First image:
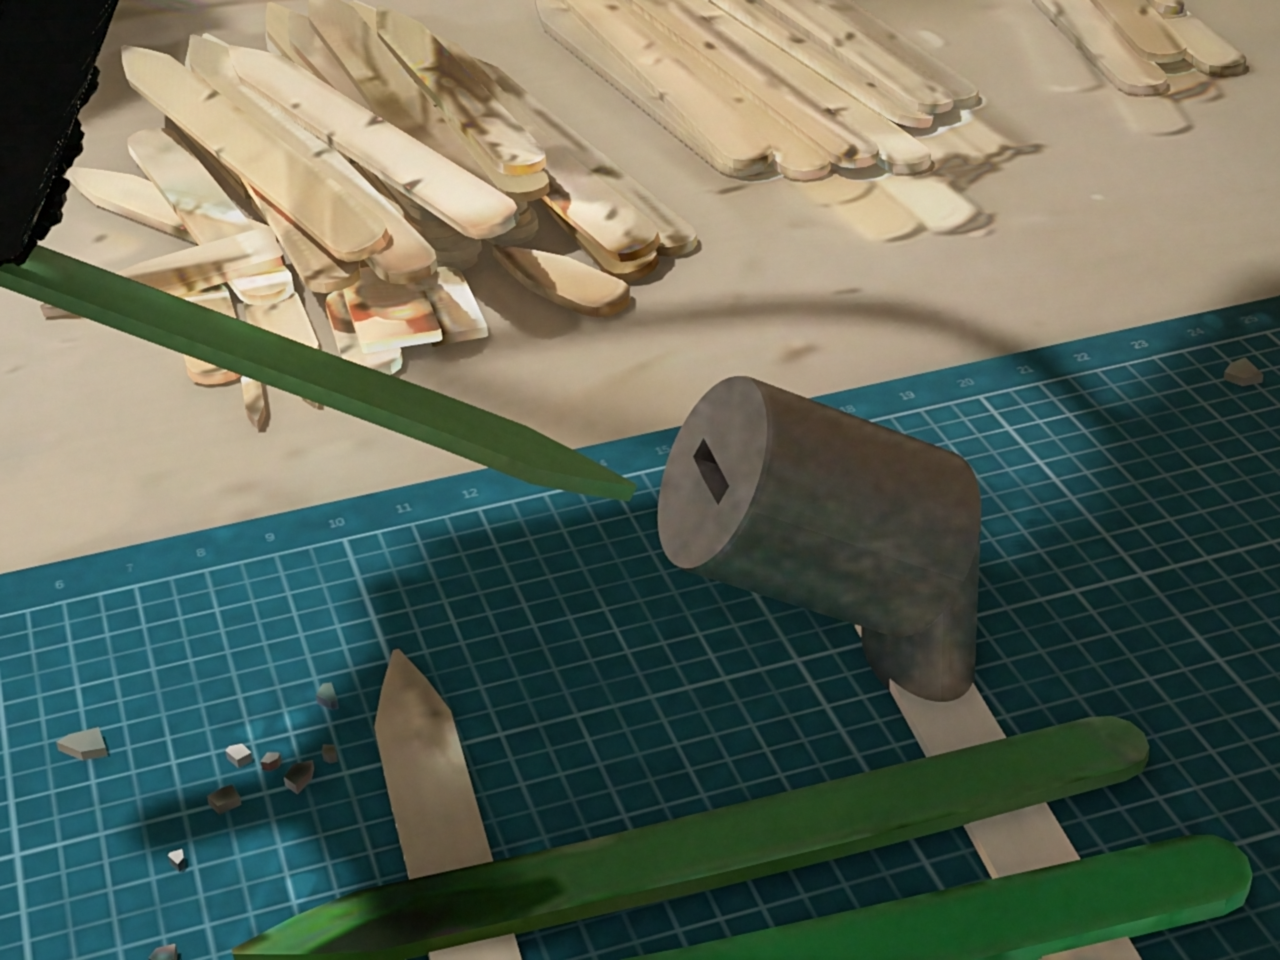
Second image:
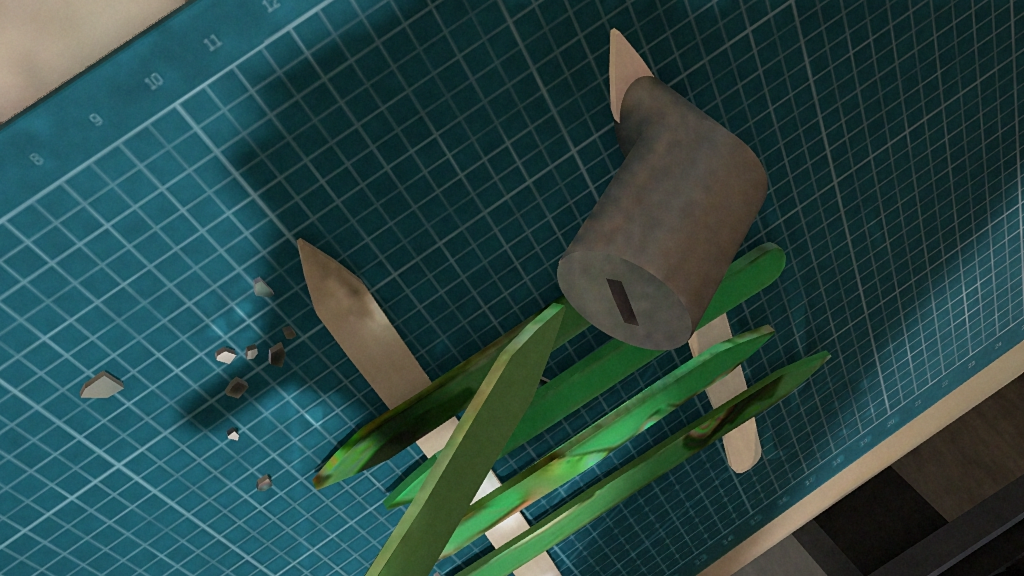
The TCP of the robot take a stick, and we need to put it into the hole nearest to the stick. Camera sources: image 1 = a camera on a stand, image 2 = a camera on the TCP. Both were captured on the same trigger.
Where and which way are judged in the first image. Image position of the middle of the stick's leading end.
[633, 492]

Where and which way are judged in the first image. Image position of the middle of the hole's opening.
[710, 471]

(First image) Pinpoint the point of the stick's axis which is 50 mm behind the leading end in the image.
[245, 350]

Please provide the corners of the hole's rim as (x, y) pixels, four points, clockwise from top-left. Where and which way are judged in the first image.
[703, 437], [729, 486], [717, 506], [692, 457]

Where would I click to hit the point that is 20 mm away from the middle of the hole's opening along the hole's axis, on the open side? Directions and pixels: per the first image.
[563, 421]

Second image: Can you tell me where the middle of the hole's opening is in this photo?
[622, 302]

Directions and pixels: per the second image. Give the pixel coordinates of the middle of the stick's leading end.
[559, 305]

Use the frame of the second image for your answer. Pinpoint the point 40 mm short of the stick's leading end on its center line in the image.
[426, 518]

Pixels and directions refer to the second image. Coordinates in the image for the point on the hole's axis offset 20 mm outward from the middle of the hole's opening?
[563, 402]

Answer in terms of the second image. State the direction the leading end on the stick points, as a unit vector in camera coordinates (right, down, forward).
[0.49, -0.73, 0.49]

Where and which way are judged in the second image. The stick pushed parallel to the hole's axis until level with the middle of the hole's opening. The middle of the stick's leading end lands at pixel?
[576, 279]

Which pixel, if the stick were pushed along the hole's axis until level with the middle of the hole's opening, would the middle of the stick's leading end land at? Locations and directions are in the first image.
[673, 505]

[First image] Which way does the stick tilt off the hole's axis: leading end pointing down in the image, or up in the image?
down

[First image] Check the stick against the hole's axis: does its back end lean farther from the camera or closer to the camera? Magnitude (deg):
farther, 1°

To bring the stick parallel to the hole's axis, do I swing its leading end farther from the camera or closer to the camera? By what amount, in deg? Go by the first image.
farther, 1°

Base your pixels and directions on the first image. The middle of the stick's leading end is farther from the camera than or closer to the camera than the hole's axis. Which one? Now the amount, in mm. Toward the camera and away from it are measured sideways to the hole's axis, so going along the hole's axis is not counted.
farther, 6 mm

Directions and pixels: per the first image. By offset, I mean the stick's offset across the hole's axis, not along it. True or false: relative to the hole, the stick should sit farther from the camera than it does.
False
